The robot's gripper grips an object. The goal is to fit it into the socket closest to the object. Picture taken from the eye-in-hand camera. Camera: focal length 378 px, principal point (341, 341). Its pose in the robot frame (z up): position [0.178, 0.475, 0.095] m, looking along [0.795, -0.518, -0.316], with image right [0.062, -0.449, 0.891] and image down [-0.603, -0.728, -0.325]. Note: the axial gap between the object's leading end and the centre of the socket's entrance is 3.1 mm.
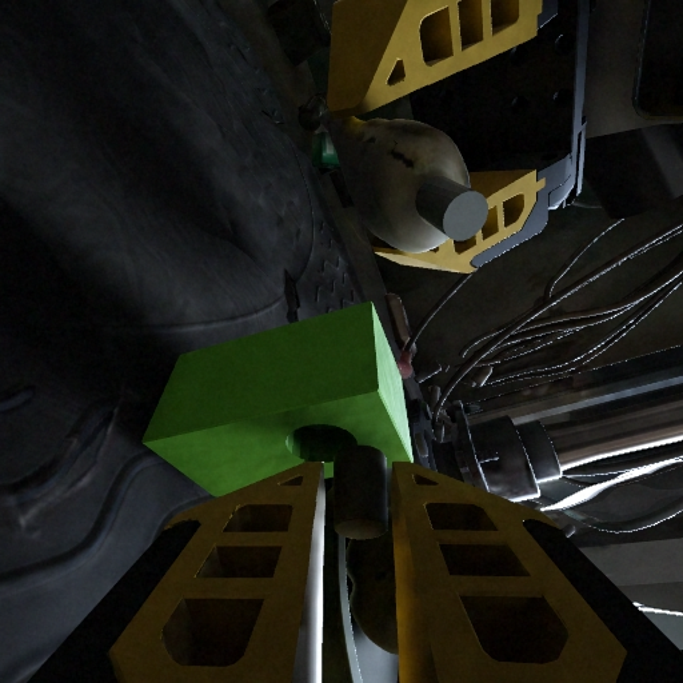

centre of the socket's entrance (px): (321, 444)
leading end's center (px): (359, 458)
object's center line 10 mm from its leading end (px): (360, 495)
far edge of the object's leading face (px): (358, 471)
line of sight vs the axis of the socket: 58.8°
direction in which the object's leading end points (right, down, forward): [0.02, -0.68, 0.74]
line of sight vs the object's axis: 59.7°
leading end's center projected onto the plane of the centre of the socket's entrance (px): (359, 448)
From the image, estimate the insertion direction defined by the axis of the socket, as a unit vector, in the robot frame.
[0.99, 0.12, 0.00]
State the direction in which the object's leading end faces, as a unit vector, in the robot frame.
[0.99, 0.10, 0.01]
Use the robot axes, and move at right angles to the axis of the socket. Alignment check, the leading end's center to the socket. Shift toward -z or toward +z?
-z
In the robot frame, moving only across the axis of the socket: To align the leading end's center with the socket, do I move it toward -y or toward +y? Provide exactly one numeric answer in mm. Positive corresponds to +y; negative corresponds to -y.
5.9
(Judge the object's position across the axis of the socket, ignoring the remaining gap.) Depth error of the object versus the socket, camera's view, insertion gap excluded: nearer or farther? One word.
farther
